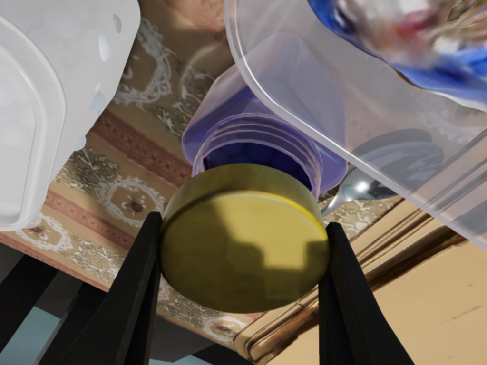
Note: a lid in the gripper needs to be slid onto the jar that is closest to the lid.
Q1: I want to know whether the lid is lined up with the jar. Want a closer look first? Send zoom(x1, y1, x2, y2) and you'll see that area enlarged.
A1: zoom(140, 90, 400, 350)
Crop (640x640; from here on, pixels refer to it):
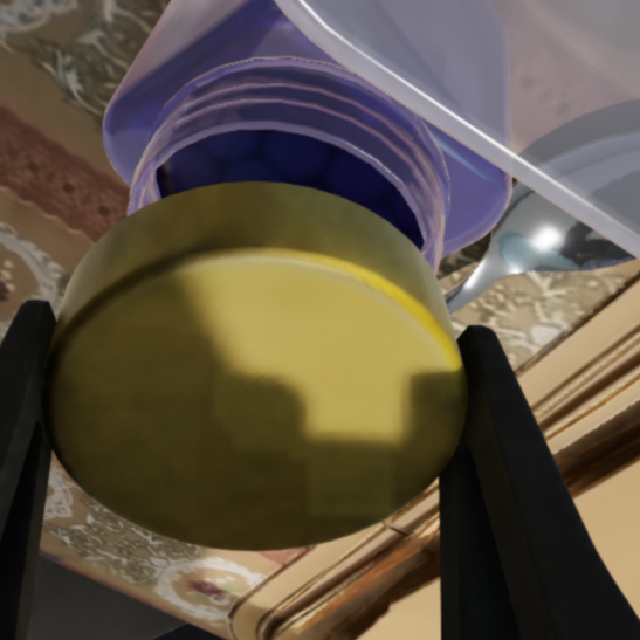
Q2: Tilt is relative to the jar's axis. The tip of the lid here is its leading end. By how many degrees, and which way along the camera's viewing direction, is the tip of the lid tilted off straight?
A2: 8.7° away from the camera
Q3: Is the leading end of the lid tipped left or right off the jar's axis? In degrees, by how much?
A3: 10.1° left
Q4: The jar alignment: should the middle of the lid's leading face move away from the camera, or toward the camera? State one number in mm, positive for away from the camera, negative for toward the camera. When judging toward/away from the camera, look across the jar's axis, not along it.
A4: 0.3
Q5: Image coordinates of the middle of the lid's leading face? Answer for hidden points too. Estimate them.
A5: x=254, y=345
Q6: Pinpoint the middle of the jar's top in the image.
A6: x=276, y=252
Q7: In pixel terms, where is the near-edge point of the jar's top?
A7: x=310, y=127
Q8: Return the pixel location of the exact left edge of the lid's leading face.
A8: x=60, y=314
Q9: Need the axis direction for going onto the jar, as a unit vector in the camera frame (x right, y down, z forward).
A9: [0.20, -0.64, 0.74]
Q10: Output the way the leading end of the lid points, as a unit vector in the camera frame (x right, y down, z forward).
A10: [0.00, -0.57, 0.82]
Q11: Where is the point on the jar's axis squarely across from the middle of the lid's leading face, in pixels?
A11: x=251, y=345
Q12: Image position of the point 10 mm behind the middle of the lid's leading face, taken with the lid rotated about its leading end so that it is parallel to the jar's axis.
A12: x=239, y=398
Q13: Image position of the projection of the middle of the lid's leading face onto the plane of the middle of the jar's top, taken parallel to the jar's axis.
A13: x=279, y=251
